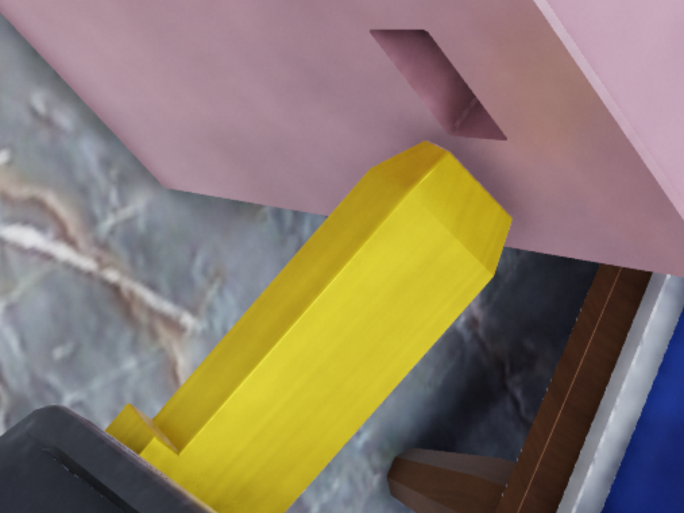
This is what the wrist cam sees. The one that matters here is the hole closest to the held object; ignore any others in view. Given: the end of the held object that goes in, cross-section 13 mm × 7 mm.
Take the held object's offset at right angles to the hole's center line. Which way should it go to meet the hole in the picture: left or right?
Left
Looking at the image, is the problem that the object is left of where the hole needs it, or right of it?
It's right of it.
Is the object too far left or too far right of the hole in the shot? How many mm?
Right, 7 mm
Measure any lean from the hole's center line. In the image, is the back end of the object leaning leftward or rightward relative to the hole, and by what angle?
Leftward, 5°
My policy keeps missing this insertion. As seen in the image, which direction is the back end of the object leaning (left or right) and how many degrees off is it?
Left, 5 degrees
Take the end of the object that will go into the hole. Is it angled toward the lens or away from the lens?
Toward the lens
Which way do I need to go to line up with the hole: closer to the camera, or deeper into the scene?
Closer to the camera.
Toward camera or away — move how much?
3 mm toward the camera.
